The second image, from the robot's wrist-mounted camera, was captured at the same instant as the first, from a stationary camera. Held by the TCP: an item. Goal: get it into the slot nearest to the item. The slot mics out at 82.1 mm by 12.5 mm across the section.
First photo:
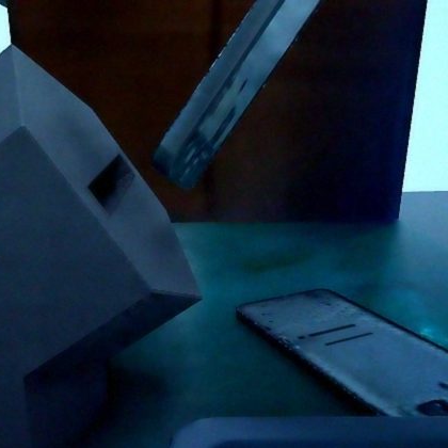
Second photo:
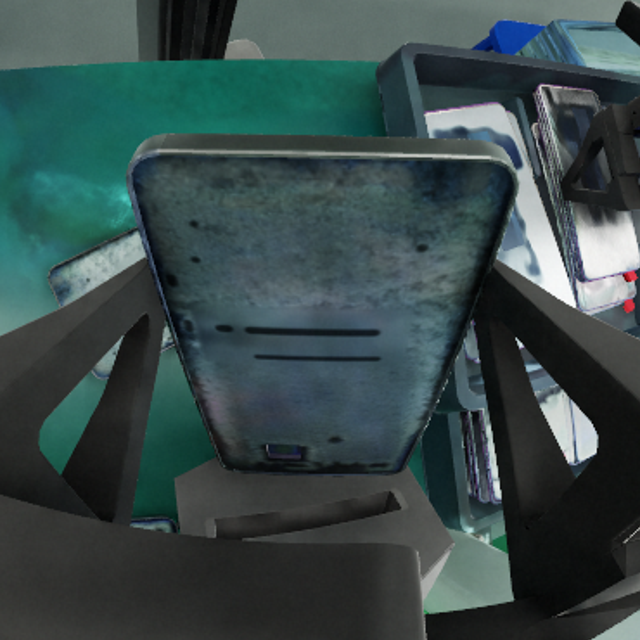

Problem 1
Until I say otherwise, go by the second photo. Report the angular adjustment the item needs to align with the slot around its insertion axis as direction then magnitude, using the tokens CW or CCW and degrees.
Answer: CCW 16.0

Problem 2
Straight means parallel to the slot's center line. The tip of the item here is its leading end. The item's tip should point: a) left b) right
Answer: a

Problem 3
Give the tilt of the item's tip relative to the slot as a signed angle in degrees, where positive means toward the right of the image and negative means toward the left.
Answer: +1.5°

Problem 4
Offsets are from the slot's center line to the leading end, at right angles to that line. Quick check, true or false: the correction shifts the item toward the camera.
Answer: True

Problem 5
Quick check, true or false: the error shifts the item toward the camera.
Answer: False

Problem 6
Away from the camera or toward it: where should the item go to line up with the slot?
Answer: Toward it

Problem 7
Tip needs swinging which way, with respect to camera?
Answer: Toward the camera.

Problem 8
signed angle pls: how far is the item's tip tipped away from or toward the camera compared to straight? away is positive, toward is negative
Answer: +21.3°

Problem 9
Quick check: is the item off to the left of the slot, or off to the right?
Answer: It's off to the left.
